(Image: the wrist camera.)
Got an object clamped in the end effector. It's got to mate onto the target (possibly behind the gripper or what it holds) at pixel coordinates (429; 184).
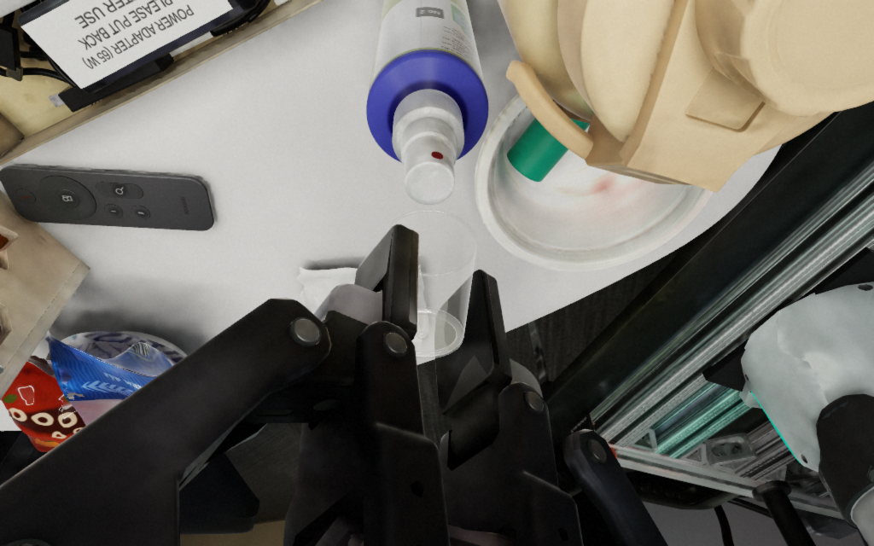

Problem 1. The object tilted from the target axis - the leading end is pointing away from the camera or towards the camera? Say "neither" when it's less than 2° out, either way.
towards

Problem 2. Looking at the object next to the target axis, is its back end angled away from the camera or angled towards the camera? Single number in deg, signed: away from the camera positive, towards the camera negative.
6

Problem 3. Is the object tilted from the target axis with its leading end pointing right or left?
right

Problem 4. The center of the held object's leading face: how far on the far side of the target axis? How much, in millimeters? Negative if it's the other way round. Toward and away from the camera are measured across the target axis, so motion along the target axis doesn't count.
-2.0

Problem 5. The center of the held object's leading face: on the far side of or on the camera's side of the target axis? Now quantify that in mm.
2.0 mm to the camera's side
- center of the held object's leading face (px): [430, 243]
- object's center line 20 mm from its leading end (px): [425, 296]
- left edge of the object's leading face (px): [383, 242]
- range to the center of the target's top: 18.8 cm
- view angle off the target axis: 32°
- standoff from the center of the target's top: 34.9 mm
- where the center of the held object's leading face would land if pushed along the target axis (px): [428, 179]
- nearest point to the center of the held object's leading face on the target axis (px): [431, 248]
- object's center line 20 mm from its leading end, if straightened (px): [431, 290]
